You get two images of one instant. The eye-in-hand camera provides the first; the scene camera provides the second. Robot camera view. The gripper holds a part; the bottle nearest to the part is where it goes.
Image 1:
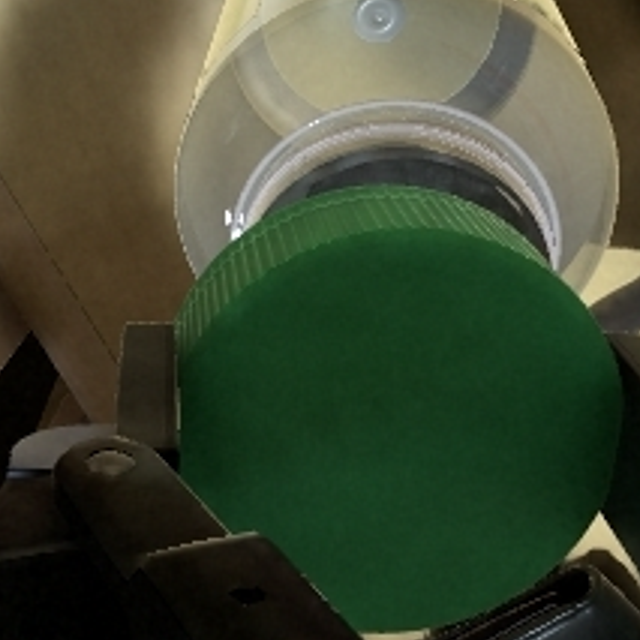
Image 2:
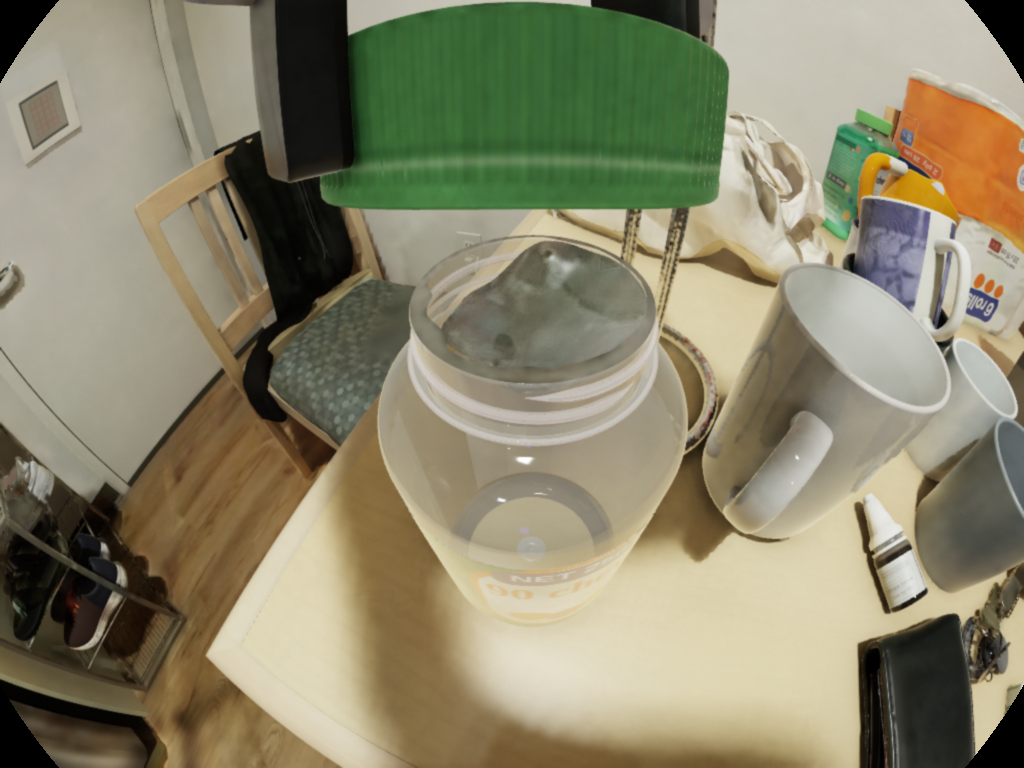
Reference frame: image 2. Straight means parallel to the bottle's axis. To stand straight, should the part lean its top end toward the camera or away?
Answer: toward

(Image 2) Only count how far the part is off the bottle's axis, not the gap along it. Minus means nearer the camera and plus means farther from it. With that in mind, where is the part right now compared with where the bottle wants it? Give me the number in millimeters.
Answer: -3.8 mm

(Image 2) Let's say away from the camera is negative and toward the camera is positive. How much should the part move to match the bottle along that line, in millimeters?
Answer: -3.8 mm

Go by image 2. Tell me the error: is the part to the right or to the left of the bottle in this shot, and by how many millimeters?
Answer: To the left, 1.8 millimeters
